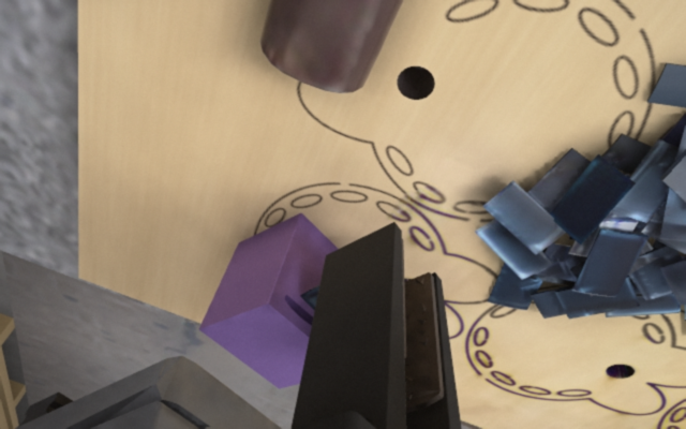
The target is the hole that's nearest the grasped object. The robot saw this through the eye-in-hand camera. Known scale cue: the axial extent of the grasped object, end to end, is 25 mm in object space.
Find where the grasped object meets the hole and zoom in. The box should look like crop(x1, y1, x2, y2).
crop(260, 260, 370, 370)
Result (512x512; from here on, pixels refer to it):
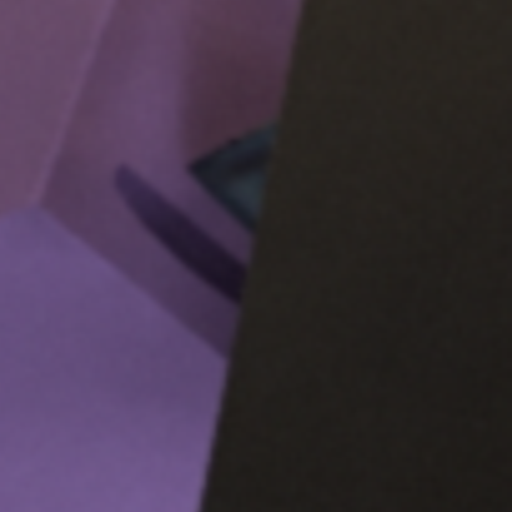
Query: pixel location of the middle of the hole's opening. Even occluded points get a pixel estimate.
(198, 252)
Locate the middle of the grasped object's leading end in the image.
(255, 232)
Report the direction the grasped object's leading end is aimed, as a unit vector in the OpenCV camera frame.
[-0.80, 0.48, 0.35]
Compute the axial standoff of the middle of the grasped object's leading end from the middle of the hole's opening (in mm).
1.2
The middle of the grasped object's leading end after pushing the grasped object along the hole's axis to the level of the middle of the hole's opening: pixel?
(243, 236)
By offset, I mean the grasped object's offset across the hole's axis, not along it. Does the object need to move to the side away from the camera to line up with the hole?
No
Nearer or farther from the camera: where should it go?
nearer
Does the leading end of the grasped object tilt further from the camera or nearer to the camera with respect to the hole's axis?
nearer
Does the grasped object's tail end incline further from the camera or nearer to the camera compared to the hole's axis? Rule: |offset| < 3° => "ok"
further
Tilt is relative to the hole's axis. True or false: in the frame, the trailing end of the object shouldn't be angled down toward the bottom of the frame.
False
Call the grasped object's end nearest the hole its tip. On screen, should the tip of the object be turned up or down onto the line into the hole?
up
